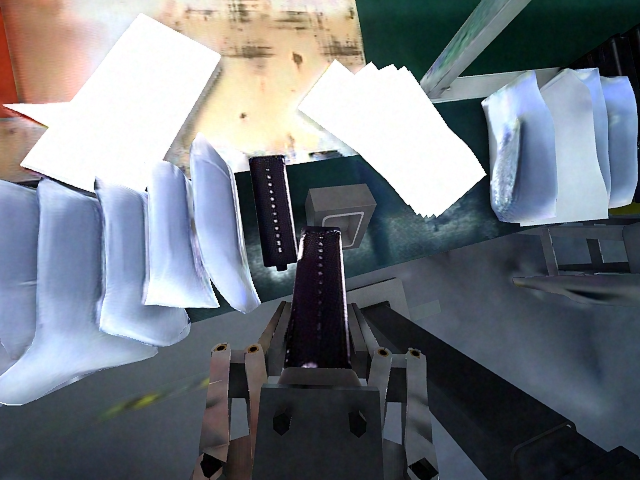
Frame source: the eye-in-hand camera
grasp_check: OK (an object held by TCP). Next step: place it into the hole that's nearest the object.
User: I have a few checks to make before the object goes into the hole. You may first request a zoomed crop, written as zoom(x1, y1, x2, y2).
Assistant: zoom(230, 160, 440, 370)
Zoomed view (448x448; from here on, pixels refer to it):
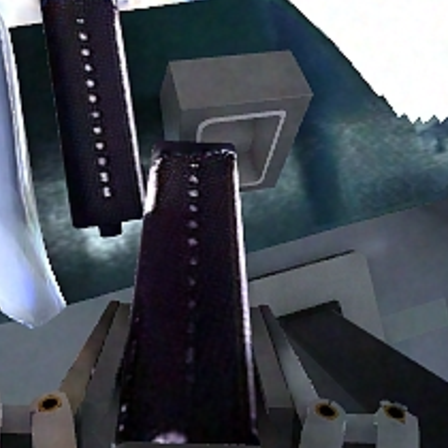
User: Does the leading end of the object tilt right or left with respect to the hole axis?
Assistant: right
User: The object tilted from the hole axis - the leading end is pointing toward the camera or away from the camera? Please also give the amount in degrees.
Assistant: away, 13°
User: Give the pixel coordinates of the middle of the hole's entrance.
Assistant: [234, 156]
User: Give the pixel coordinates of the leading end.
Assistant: [192, 182]
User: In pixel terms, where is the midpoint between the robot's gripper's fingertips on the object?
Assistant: [188, 321]
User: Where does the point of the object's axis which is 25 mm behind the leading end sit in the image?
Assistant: [191, 212]
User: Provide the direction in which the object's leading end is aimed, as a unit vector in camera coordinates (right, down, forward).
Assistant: [0.02, -0.71, 0.71]
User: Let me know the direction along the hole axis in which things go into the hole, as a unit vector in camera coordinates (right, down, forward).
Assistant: [-0.20, -0.81, 0.55]
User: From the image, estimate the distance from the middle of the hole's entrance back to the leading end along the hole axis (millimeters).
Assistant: 12.9 mm
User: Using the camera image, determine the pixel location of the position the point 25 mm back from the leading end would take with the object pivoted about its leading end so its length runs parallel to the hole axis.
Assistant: [200, 215]
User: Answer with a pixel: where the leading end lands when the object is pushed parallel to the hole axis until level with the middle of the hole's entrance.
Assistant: [188, 165]
